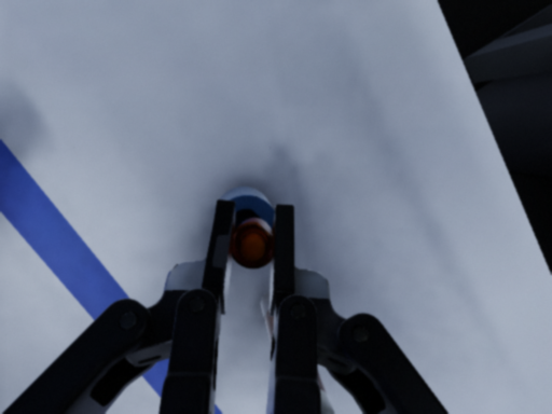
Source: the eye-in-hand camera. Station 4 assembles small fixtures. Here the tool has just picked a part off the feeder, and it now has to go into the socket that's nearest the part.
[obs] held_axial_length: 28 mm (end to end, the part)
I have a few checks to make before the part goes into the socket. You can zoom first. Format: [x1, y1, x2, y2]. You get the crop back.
[190, 180, 300, 290]
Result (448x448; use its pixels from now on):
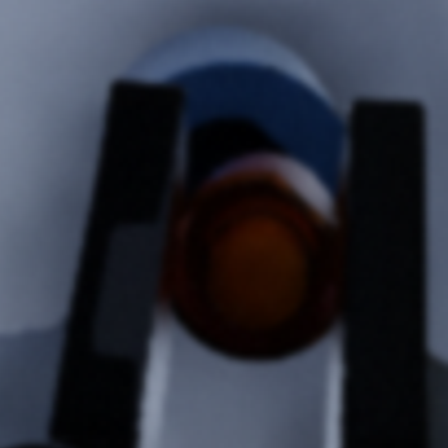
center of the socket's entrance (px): [231, 192]
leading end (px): [263, 219]
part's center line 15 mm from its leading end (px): [260, 248]
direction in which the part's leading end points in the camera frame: [-0.04, -0.13, 0.99]
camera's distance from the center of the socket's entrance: 18.7 cm
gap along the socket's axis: 21.6 mm
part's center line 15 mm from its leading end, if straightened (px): [277, 260]
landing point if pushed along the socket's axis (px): [247, 170]
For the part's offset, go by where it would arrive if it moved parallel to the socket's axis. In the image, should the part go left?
Yes
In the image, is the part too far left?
No
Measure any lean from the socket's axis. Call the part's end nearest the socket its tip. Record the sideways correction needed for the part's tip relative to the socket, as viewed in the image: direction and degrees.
Left, 5°
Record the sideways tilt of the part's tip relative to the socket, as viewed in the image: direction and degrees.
Right, 5°
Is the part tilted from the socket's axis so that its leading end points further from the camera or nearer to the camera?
further
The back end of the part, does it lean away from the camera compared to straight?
No
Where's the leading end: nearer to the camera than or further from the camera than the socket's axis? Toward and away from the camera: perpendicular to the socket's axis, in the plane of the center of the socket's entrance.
nearer
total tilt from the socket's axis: 8°
